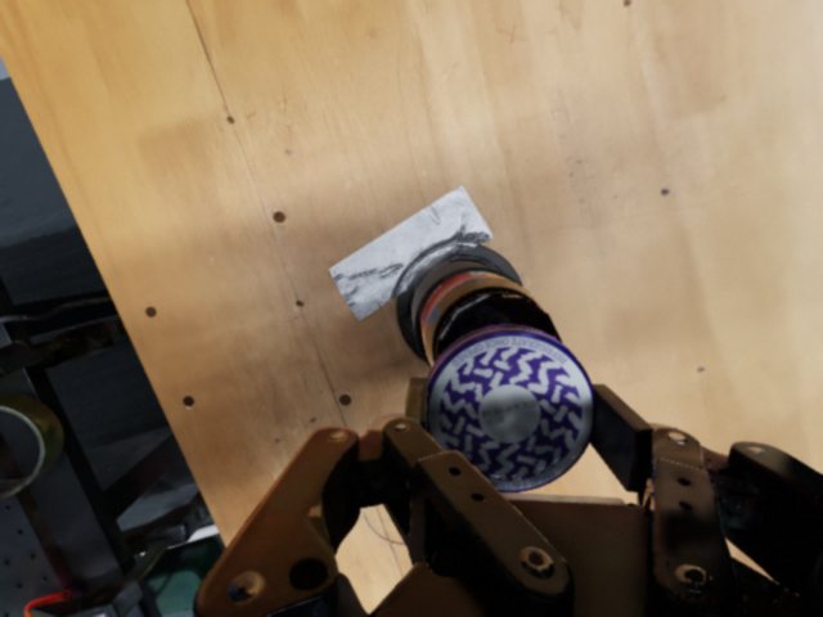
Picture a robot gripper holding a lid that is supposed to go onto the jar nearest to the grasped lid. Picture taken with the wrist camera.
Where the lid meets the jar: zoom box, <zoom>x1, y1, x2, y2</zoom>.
<zoom>310, 230, 620, 540</zoom>
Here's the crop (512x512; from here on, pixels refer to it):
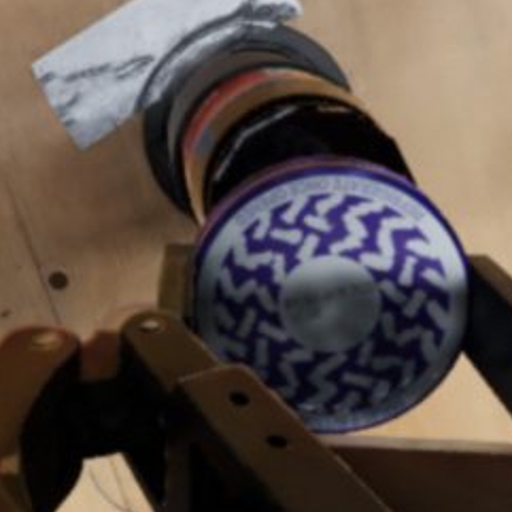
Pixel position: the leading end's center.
x=322, y=290
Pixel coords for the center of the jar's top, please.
x=315, y=210
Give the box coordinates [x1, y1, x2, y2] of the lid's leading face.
[185, 155, 462, 416]
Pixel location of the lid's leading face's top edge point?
x=328, y=155
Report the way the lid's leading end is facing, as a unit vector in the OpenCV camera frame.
[0.05, -0.16, 0.99]
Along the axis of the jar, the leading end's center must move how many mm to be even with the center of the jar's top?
34 mm
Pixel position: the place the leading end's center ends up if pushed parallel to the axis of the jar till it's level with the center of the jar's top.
x=294, y=242
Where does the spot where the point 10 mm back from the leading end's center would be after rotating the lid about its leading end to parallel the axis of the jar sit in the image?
x=333, y=308
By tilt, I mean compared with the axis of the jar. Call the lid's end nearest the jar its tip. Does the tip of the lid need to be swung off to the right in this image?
No.
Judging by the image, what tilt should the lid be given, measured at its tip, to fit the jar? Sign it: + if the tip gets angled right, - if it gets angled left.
-4°
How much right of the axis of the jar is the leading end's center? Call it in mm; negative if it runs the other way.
-6
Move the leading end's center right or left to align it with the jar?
Right
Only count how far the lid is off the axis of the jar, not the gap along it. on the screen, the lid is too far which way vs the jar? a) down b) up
a
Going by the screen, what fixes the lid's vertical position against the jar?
Bring it higher
